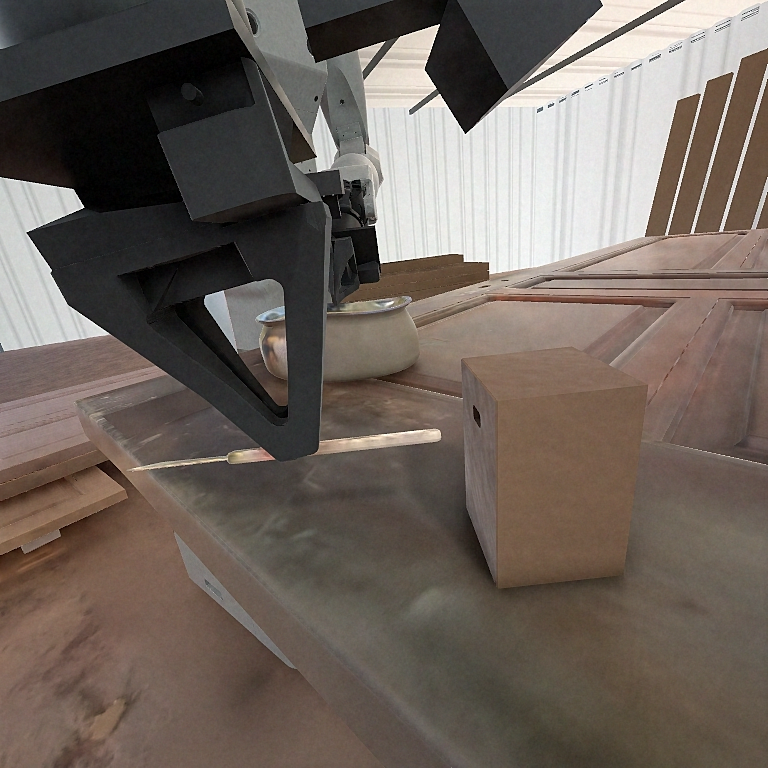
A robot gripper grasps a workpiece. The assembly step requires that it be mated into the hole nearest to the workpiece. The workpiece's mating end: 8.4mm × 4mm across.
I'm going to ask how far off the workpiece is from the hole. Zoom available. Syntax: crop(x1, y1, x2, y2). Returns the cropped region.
crop(360, 330, 520, 490)
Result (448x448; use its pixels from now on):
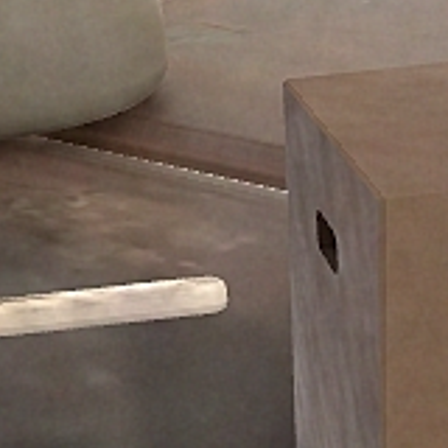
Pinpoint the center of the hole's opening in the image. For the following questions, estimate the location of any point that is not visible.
[326, 241]
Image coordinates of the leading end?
[225, 292]
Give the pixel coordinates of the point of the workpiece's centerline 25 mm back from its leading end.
[29, 314]
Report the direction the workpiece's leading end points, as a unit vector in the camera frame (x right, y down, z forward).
[0.99, -0.11, 0.00]
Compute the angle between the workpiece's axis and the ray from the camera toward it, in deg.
83 deg
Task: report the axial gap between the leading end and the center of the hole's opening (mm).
13 mm
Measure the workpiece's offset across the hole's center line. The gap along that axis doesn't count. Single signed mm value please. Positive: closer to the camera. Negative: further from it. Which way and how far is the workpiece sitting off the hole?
-2
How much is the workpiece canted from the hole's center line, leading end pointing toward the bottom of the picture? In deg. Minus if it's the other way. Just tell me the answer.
0
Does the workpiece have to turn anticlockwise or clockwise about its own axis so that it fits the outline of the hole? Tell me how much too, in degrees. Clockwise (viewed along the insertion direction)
clockwise, 21 deg
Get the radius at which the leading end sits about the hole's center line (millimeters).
6 mm
